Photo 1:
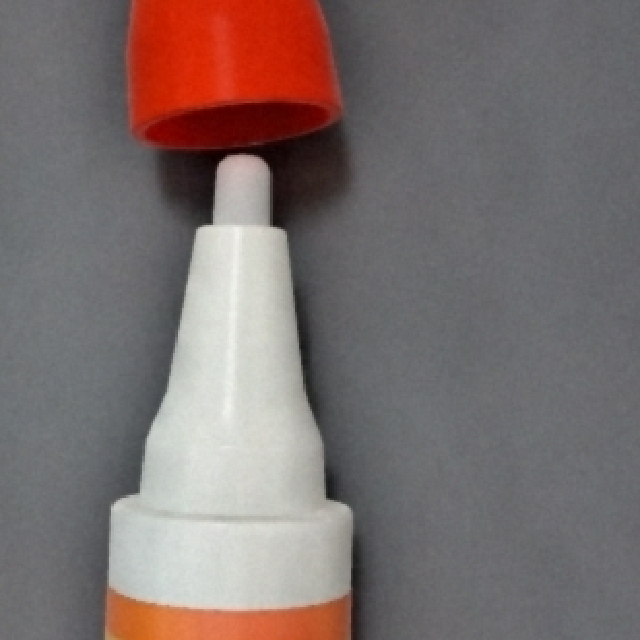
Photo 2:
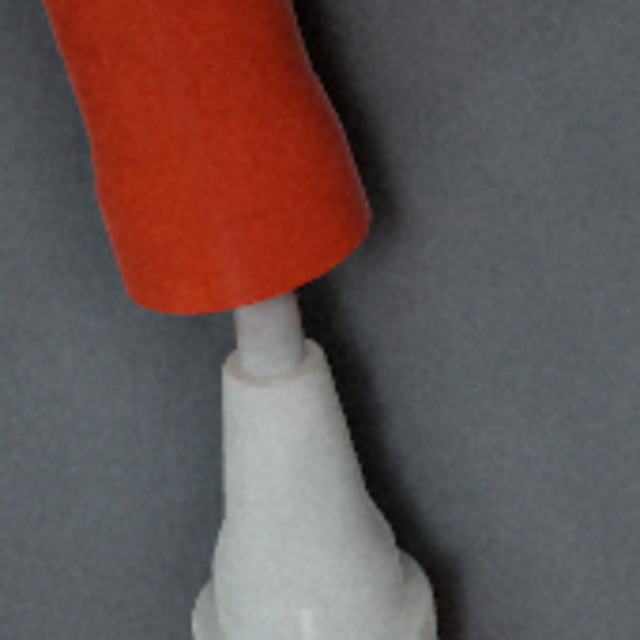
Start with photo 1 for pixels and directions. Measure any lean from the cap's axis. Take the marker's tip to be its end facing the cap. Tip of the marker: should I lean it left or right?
Left.
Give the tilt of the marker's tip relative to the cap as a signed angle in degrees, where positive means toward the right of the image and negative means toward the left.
+8°
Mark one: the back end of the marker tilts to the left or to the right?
left
